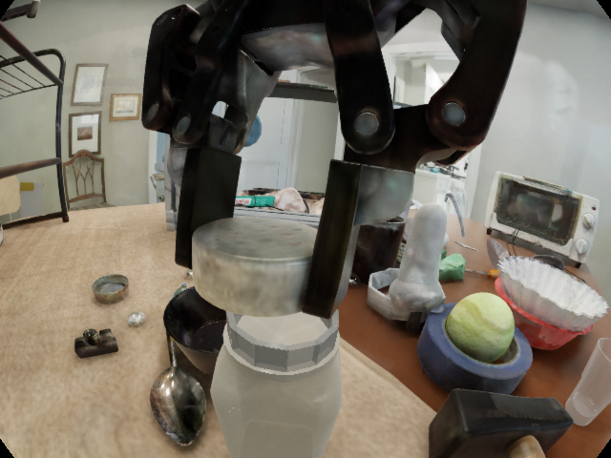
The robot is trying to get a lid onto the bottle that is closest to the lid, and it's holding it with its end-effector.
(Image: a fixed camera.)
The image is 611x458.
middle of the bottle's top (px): (283, 310)
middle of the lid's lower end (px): (260, 281)
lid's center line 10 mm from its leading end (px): (262, 251)
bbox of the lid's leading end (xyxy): [193, 257, 326, 319]
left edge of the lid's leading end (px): (196, 274)
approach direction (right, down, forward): [-0.09, 0.95, 0.28]
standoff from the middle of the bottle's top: 7.9 mm
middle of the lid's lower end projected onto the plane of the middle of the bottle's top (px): (259, 302)
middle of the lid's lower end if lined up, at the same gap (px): (284, 289)
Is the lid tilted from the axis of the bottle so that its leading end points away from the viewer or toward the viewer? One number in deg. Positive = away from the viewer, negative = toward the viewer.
-1.7
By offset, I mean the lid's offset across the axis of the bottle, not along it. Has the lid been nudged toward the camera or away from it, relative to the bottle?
Away from it
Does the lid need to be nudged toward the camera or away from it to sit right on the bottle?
Toward it
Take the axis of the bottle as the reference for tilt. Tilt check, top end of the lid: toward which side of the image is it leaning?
Right
